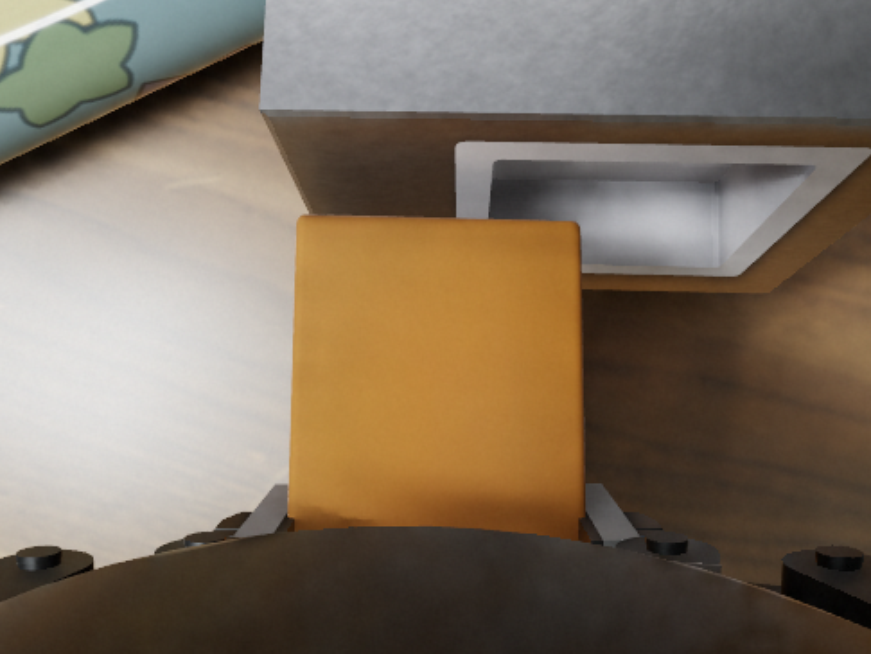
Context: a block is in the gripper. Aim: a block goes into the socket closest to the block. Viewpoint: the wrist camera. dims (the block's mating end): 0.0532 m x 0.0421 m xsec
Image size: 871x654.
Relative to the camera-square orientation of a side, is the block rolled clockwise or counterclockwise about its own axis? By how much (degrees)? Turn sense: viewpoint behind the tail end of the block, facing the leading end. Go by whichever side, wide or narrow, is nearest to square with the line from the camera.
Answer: counterclockwise, 1°
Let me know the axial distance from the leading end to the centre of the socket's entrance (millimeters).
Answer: 8.1 mm
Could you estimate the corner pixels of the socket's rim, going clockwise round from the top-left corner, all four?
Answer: (493, 159), (819, 164), (718, 267), (484, 262)
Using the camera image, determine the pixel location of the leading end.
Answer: (439, 262)
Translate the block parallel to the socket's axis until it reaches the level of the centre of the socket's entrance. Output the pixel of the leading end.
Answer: (441, 216)
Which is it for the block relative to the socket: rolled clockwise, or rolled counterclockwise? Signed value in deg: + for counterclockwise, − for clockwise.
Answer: -1
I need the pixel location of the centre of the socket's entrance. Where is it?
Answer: (623, 221)
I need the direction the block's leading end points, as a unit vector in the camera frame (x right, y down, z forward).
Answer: [0.04, -0.99, 0.16]
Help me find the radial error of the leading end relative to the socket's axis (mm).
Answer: 31.2 mm
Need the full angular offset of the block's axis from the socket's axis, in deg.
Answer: 1°
